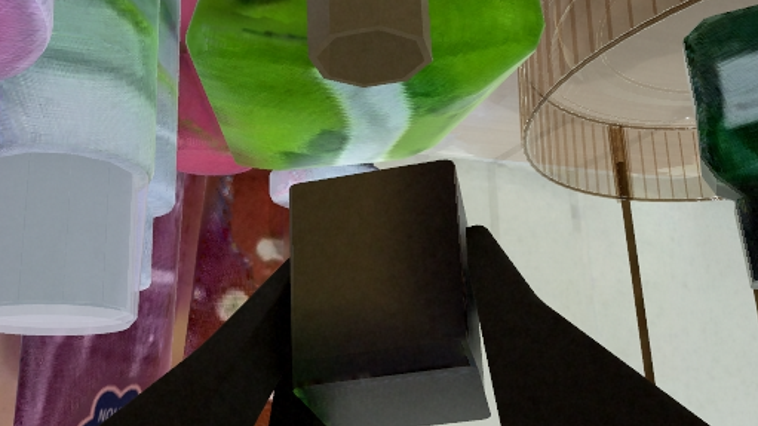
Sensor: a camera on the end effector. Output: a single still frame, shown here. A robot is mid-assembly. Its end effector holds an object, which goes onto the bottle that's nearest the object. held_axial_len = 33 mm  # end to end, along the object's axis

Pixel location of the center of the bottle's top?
[371, 59]

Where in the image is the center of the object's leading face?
[387, 221]

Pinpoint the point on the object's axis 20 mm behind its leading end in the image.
[394, 324]

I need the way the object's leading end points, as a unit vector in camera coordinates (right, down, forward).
[-0.06, -0.86, 0.51]

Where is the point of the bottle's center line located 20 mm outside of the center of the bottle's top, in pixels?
[375, 158]

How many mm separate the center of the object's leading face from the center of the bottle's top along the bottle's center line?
31.9 mm

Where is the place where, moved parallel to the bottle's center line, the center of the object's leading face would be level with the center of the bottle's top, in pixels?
[379, 59]

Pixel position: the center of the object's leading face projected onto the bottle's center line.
[378, 221]

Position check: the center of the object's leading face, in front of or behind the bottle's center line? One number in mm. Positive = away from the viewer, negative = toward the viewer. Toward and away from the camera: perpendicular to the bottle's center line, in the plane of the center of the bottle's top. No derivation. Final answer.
0.3

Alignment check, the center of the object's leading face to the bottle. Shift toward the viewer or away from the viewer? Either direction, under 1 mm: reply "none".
none

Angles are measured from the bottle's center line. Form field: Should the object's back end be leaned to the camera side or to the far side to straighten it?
The back end should be leaned 16° to the far side.

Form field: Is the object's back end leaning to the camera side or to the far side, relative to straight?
The back end leans 16° to the camera side.
